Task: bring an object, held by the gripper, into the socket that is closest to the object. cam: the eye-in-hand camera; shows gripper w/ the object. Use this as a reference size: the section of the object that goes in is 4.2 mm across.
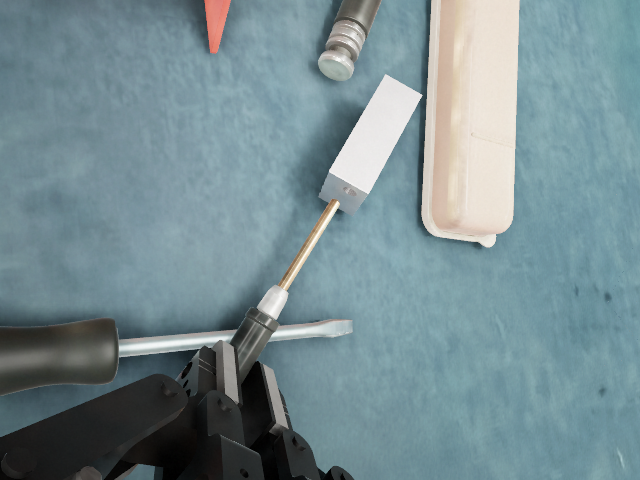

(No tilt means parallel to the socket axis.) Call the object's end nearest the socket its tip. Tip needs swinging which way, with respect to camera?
Away from the camera.
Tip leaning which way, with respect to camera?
Toward the camera.
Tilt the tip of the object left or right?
Left
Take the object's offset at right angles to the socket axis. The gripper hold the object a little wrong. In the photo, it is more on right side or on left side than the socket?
Left side
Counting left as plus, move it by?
-3.1 mm
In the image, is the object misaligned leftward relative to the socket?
Yes
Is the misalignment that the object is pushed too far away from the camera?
Yes
